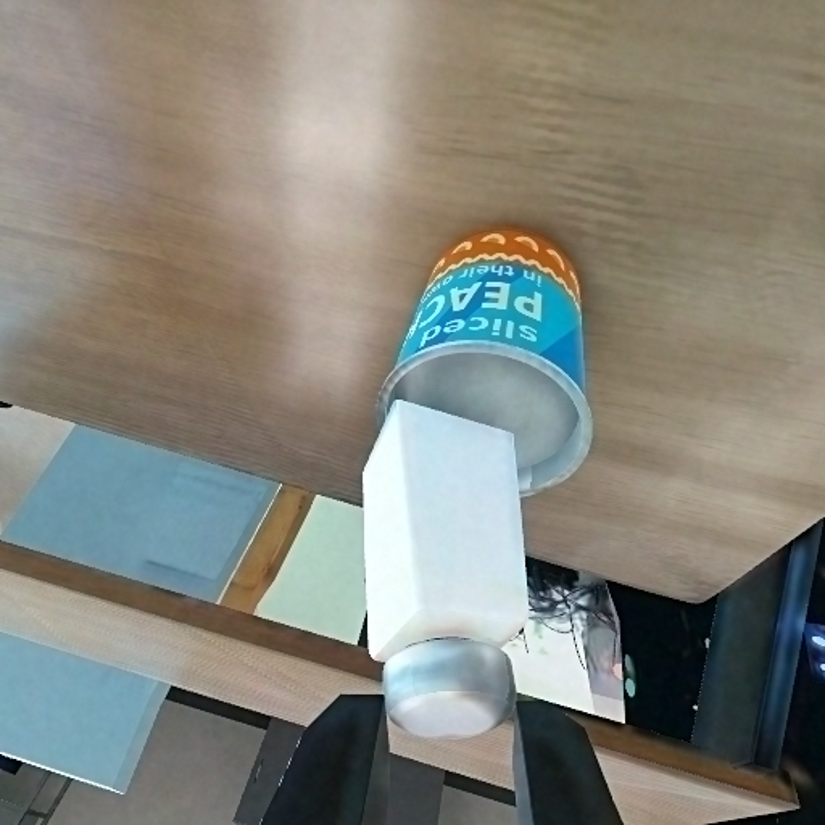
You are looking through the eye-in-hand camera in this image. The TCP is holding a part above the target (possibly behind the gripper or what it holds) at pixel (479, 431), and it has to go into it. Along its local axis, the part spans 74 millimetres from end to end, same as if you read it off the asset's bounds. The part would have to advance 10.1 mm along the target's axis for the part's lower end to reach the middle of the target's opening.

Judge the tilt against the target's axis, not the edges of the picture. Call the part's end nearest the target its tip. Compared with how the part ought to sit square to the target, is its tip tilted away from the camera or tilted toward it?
Away from the camera

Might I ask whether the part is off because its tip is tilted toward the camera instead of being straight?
No

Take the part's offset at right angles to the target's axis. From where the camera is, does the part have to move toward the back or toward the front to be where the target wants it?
front

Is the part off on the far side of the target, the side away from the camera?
Yes

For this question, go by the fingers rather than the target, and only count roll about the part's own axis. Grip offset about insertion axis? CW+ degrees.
+26.7°

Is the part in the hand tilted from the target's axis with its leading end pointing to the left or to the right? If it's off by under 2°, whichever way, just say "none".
Left

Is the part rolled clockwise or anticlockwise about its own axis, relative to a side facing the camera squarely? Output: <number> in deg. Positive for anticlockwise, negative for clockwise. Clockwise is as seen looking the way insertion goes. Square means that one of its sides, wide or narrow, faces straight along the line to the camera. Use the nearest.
-26.9

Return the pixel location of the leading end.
(433, 452)

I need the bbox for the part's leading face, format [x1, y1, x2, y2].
[358, 396, 514, 498]

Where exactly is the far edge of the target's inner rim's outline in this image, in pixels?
(464, 489)

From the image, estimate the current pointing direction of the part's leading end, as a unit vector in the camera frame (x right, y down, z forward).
[-0.02, -0.65, 0.76]

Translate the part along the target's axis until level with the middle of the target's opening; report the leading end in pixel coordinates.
(439, 429)
